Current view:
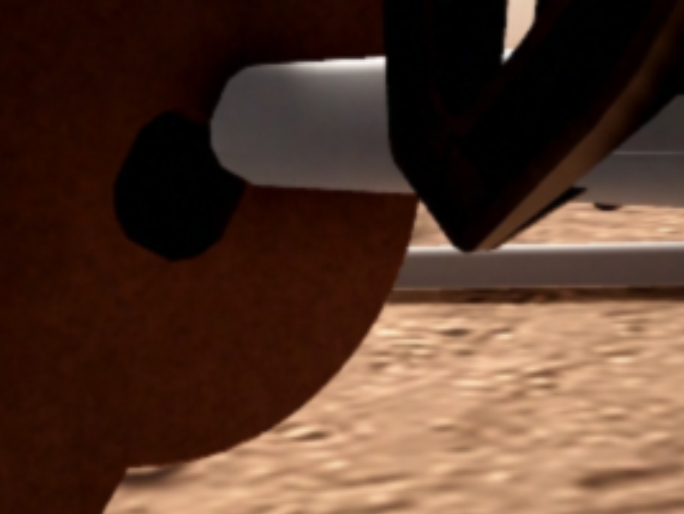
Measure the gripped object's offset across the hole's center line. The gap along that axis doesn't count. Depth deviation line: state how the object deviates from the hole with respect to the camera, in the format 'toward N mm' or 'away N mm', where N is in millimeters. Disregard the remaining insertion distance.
away 6.7 mm
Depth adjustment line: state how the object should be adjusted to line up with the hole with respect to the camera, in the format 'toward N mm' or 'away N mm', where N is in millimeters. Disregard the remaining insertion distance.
toward 6.7 mm
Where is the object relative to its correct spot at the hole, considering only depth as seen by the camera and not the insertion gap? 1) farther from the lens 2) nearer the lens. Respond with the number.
1
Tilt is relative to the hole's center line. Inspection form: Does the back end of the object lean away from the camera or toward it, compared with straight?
The back end leans 3° toward the camera.
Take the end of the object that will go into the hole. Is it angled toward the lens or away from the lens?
Away from the lens
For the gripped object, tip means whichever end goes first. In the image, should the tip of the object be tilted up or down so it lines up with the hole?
up
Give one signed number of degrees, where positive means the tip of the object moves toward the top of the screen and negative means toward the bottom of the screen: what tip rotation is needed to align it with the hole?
7
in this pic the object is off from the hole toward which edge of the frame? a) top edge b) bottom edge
a
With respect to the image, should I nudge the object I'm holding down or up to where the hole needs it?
down
